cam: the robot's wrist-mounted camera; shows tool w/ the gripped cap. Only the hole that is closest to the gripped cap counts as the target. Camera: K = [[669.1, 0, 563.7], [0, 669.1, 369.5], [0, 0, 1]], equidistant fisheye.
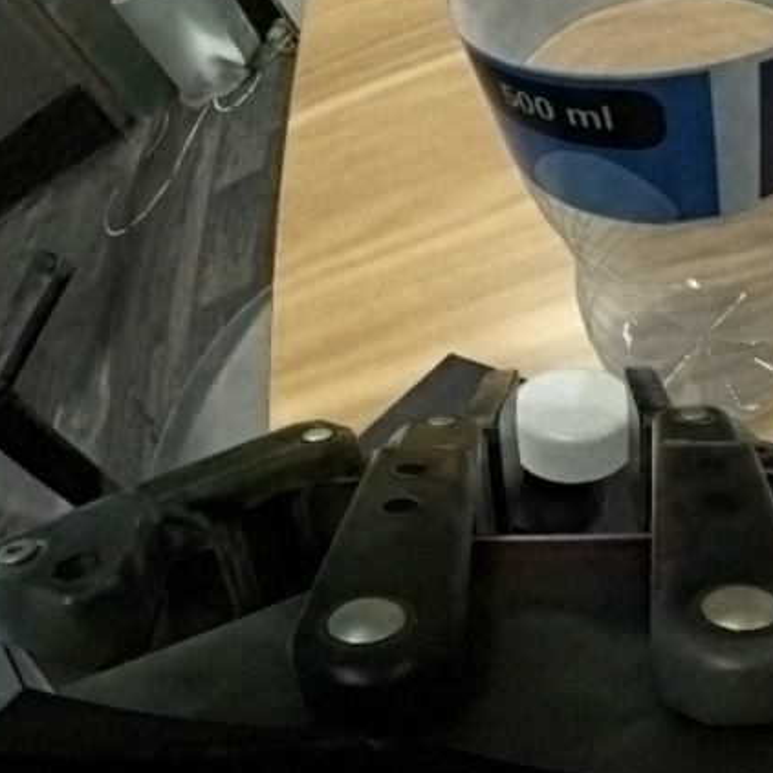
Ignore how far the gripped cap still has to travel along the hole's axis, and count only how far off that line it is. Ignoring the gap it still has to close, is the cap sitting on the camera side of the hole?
No
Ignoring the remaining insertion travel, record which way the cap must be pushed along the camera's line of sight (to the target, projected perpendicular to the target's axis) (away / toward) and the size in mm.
Toward, 1.0 mm
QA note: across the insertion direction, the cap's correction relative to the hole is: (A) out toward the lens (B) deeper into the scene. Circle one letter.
A
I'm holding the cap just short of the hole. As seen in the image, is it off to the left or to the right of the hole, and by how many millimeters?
To the right, 3.5 mm
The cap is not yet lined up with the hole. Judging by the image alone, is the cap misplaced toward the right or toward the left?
Toward the right
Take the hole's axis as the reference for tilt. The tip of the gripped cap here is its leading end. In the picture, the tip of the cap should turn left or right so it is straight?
left
